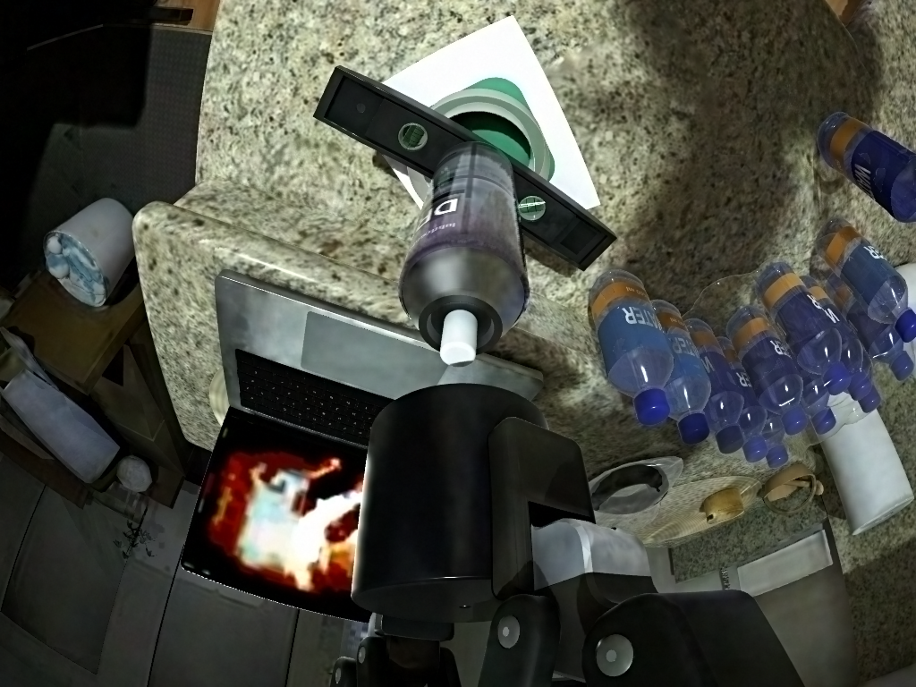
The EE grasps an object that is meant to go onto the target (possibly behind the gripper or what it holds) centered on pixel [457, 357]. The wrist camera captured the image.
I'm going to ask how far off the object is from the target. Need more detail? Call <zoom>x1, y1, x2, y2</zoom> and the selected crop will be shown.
<zoom>360, 270, 670, 580</zoom>
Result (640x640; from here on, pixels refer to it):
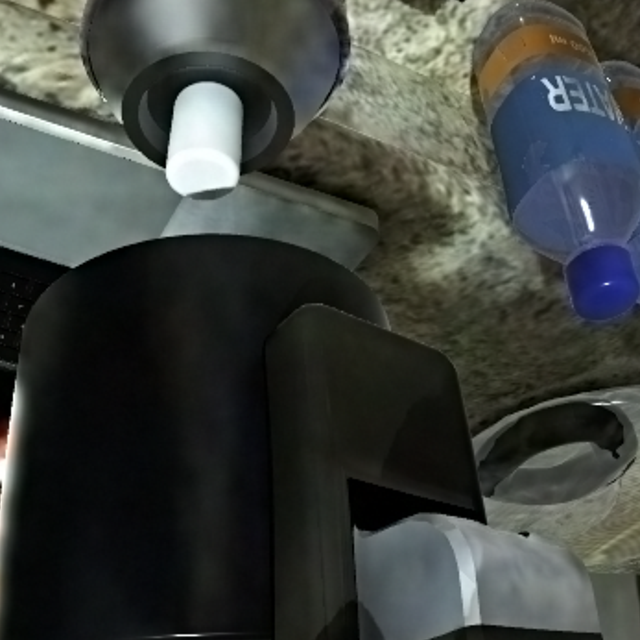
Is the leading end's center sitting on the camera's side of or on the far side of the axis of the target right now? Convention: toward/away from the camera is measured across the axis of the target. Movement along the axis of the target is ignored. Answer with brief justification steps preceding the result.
Leading end at (206, 359), target at (202, 180)
Gap along the axis ≈ 30.7 mm
Pushed straight on, it lands at (218, 194)
Its miss has a component of 12.4 px away from the camera
Scale that way ≈ 4.14 px/mm
Offset = 12.4 / 4.14 = 3.0 mm
Final answer: far side
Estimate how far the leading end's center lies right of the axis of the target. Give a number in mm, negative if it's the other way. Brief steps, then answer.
Leading end at (206, 359), target at (202, 180)
Gap along the axis ≈ 30.7 mm
Pushed straight on, it lands at (218, 194)
Its miss has a component of 17.9 px right
Scale that way ≈ 6.21 px/mm
Offset = 17.9 / 6.21 = 2.9 mm
Final answer: +2.9
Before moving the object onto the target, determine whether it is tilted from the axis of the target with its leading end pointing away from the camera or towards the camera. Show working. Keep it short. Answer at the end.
If it were straight, the object would be seen about 60° from end-on
It's seen about 55° from end-on
Its tail end leans 60 - 55 = 5° towards the camera, so its leading end points away from the camera
Final answer: away
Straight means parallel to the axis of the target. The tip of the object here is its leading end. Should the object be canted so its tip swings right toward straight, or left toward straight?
Right
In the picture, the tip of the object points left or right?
left
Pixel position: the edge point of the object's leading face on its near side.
(217, 232)
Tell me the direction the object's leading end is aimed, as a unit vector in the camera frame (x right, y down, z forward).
[-0.03, -0.65, 0.76]
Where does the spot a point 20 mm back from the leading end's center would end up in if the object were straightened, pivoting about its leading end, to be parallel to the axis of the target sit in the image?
(196, 493)
